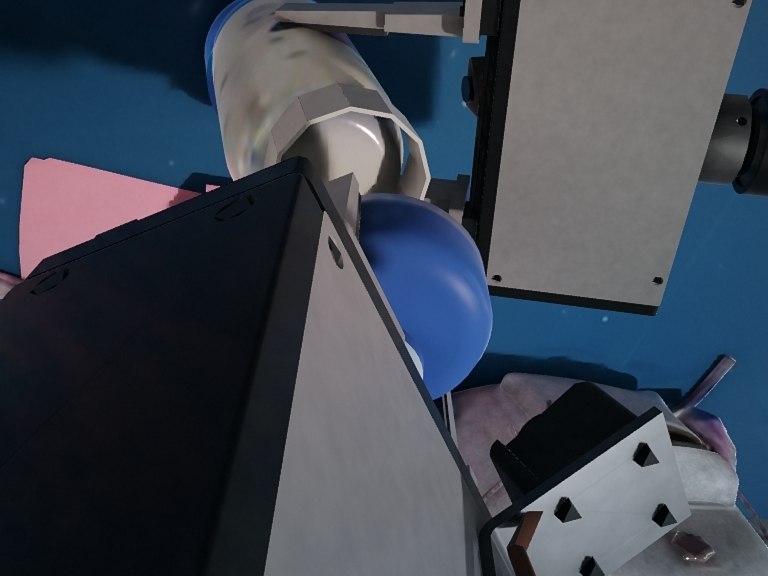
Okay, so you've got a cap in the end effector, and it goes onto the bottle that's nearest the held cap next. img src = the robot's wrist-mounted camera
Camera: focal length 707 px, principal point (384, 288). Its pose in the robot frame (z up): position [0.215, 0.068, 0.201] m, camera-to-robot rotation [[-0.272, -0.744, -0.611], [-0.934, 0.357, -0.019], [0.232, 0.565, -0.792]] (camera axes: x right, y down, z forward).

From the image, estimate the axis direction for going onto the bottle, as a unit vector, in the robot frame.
[0.00, 0.00, -1.00]
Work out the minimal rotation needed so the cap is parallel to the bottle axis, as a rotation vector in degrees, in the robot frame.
[14, -5, 0]
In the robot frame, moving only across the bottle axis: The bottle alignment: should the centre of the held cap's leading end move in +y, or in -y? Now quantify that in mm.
-y, 2.1 mm
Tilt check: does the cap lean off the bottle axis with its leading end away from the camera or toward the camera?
away
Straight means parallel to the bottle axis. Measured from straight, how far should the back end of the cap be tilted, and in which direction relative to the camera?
6°, away from the camera
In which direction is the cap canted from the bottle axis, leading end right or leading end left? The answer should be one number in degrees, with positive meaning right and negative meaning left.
14
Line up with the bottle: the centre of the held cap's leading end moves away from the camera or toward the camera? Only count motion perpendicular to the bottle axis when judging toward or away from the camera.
toward
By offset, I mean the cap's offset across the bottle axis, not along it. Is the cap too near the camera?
No
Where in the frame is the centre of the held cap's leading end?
(383, 283)
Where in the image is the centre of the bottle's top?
(351, 186)
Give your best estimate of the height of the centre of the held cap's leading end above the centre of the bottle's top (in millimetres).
38.8 mm
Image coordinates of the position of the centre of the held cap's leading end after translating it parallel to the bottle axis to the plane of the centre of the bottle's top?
(357, 219)
